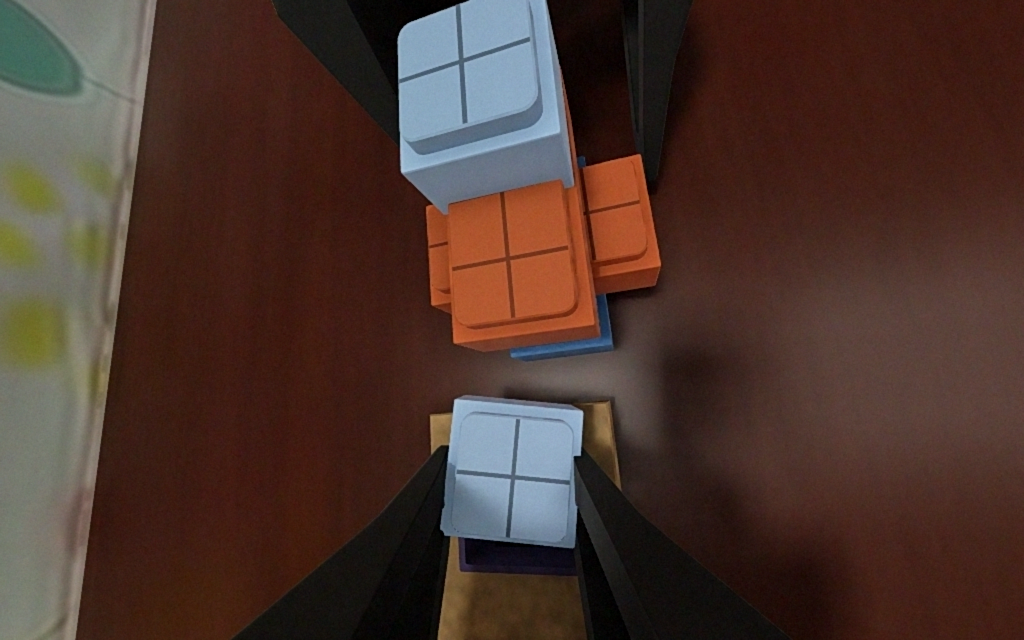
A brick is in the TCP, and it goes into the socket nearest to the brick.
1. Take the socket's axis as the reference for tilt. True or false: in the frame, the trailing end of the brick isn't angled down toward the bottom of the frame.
False
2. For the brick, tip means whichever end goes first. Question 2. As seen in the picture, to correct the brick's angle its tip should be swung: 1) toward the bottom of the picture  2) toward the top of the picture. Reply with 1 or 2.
1
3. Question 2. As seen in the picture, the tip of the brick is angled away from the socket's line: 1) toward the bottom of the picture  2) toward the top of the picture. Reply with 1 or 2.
2
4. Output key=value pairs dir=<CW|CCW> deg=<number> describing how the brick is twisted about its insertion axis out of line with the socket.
dir=CW deg=10
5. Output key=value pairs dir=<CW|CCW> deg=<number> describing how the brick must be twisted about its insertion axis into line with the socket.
dir=CCW deg=10
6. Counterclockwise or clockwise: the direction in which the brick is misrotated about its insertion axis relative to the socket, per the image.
clockwise
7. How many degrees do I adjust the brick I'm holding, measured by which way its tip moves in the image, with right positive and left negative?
16°
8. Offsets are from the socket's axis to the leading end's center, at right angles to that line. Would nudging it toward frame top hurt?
Yes
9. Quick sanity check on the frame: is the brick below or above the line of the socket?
Above
